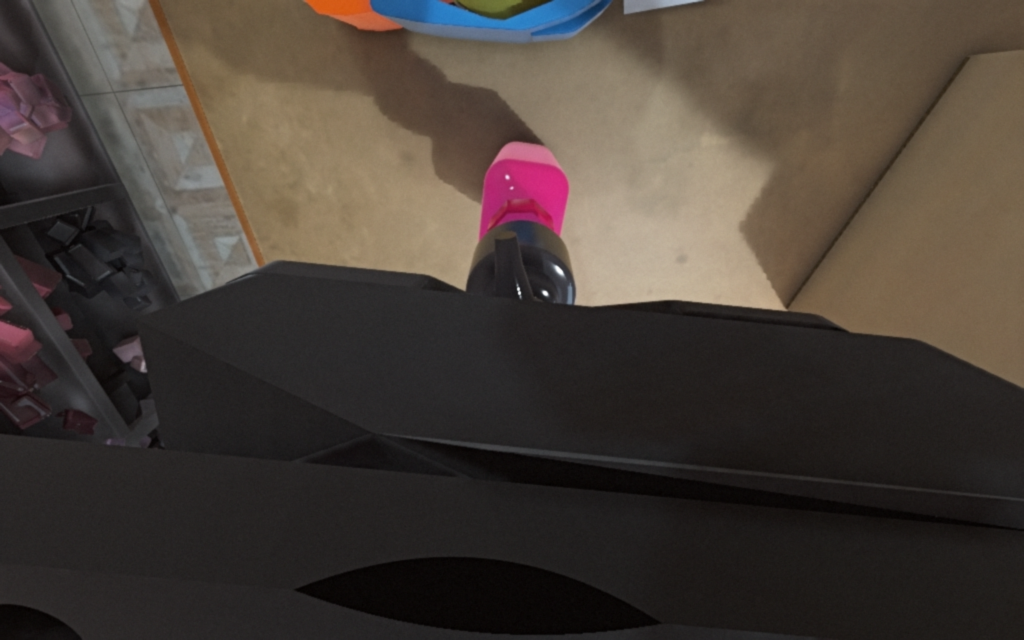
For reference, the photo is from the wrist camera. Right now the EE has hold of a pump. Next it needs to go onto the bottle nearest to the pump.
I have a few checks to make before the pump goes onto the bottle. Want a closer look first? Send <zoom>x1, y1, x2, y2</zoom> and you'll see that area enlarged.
<zoom>430, 160, 600, 330</zoom>
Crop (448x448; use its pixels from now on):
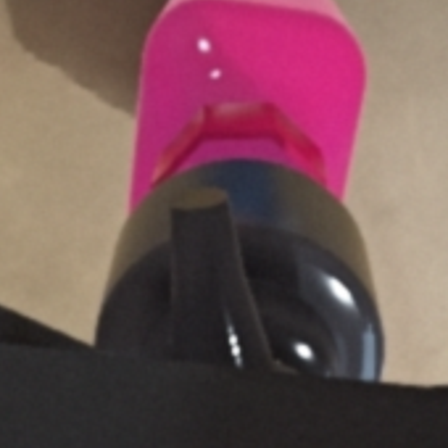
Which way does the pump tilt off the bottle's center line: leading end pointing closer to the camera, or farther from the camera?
closer
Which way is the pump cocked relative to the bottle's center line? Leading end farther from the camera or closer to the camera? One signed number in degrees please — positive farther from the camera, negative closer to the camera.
-6
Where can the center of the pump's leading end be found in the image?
(240, 283)
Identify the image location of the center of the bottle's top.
(240, 218)
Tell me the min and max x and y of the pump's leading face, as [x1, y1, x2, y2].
[110, 157, 370, 393]
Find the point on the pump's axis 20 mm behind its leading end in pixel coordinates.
(239, 357)
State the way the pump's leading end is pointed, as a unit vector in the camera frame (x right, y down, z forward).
[0.02, -0.55, 0.83]
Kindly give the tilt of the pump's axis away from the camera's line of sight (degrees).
26°
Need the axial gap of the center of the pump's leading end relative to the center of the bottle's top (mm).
28.5 mm
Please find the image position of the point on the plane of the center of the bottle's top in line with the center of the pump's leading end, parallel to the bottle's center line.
(242, 218)
